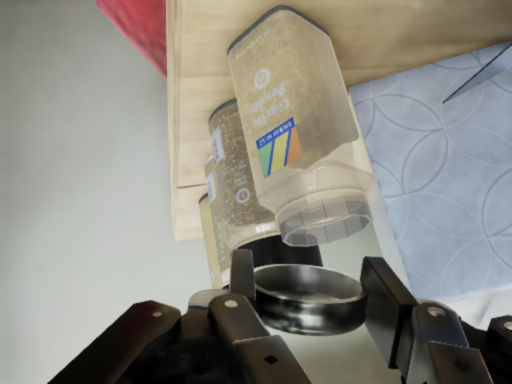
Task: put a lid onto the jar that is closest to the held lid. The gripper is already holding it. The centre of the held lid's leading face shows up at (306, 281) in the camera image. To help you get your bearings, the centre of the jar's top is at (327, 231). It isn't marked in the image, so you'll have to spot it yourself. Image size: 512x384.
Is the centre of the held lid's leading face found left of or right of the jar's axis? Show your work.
Leading end at (306, 281), jar at (327, 231)
Gap along the axis ≈ 22.3 mm
Pushed straight on, it lands at (293, 222)
Its miss has a component of 31.1 px left
Scale that way ≈ 2.54 px/mm
Offset = 31.1 / 2.54 = 12.2 mm
Answer: left

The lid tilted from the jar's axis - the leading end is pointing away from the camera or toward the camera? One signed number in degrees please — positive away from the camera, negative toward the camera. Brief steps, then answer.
If it were straight, the lid would be seen about 80° from end-on
It's seen about 107° from end-on
Its back end leans 107 - 80 = 27° away from the camera, so its leading end points toward the camera
Answer: -27

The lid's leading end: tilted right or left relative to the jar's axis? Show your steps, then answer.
Leading end at (306, 281)
10 mm back along its center line: (303, 307)
If it were straight, that would be at (312, 309)
The difference has a component of 9.0 px left
At about 2.83 px/mm, that's 9.0 / 2.83 = 3.2 mm
Its back end leans asin(3.2 / 10) = 19° that way, so its leading end points right
Answer: right

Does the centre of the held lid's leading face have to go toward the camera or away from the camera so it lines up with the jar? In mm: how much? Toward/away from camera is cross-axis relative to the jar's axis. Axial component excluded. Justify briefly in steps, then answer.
Leading end at (306, 281), jar at (327, 231)
Gap along the axis ≈ 22.3 mm
Pushed straight on, it lands at (293, 222)
Its miss has a component of 16.5 px toward the camera
Scale that way ≈ 0.72 px/mm
Offset = 16.5 / 0.72 = 22.9 mm
Answer: away, 22.9 mm

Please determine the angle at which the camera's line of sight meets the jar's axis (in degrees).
74°
